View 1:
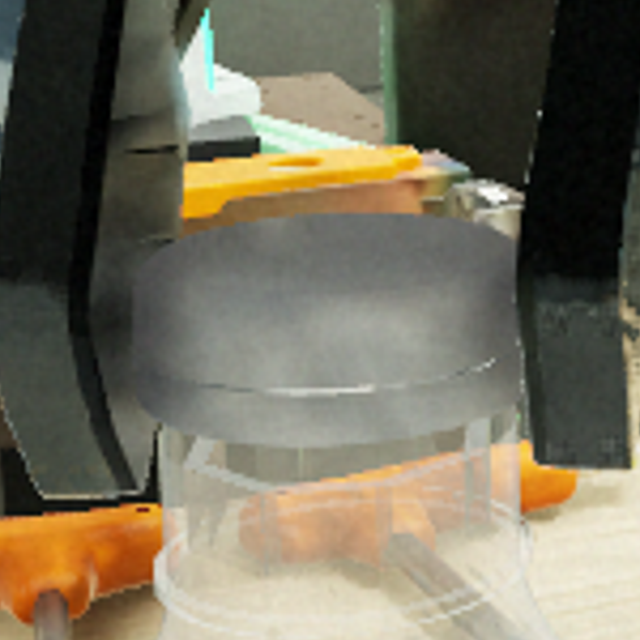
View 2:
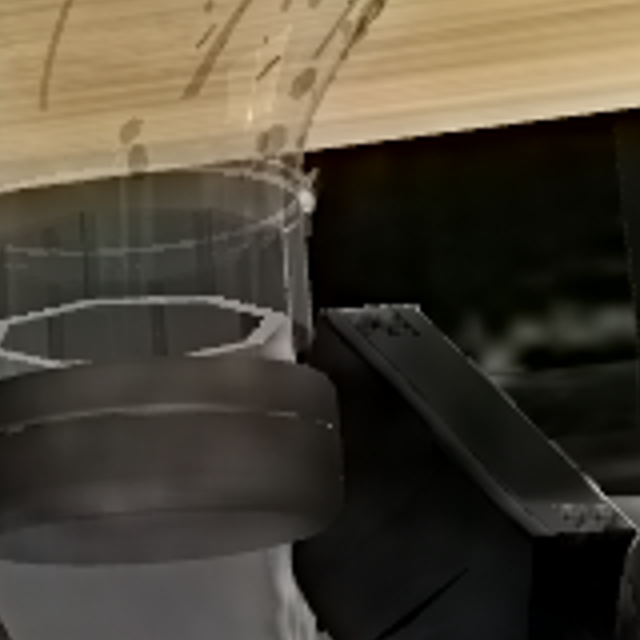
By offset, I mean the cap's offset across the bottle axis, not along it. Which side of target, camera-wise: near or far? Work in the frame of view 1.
Near.
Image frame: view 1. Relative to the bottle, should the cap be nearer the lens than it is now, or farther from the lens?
Farther
